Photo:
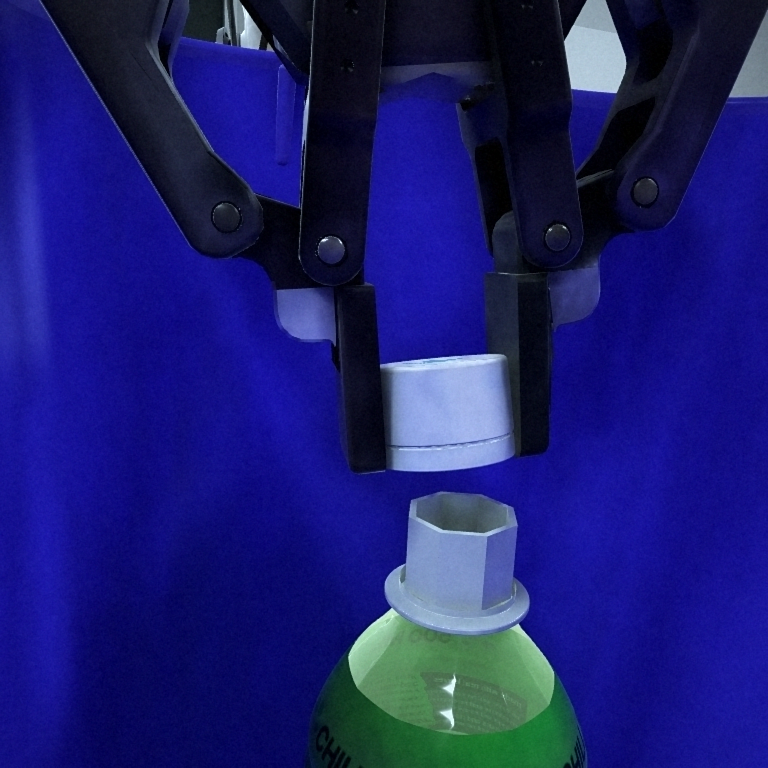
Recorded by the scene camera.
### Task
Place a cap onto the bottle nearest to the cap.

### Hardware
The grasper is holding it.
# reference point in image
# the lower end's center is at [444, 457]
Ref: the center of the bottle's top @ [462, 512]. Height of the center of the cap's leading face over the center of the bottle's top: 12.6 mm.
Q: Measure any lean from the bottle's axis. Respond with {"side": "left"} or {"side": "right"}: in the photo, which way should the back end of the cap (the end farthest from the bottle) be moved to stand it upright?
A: {"side": "right"}
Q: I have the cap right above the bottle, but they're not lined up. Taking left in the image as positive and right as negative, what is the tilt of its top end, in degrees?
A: 9°
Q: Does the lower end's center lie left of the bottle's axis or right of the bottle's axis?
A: Left
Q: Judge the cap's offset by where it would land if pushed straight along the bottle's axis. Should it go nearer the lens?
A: No
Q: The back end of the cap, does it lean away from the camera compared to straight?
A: Yes
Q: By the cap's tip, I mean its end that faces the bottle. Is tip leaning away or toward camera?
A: toward
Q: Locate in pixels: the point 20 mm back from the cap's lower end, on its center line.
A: [436, 364]
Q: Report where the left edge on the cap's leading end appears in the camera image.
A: [375, 462]
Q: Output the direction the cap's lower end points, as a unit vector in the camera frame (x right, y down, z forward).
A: [0.09, 0.99, 0.08]
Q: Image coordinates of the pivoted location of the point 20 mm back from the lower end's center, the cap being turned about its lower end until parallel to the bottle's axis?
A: [450, 365]
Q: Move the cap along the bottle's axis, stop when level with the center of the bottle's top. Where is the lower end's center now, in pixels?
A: [441, 512]
